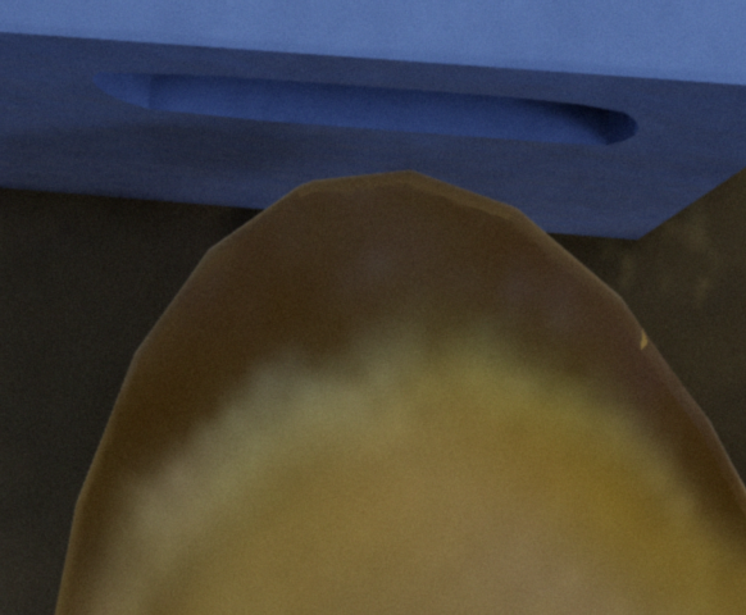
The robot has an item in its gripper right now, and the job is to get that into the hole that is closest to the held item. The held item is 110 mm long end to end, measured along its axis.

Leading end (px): (361, 176)
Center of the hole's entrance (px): (365, 109)
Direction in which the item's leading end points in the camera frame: [-0.10, -0.99, 0.03]
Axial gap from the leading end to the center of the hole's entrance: 6 mm
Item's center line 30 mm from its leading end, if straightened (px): (326, 549)
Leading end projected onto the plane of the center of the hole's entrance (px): (368, 101)

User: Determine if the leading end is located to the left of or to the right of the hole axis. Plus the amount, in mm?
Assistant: 0 mm

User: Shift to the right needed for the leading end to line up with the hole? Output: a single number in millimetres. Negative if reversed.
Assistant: 0

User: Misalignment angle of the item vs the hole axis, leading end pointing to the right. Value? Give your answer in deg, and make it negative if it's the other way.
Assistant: -11

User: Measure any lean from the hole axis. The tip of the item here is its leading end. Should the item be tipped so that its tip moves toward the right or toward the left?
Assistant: Its tip should move toward the right.

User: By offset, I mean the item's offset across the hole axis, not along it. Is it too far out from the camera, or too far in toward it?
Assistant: Too far in toward the camera, 3 mm.

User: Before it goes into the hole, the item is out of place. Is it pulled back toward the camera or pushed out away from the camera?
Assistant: Pulled back
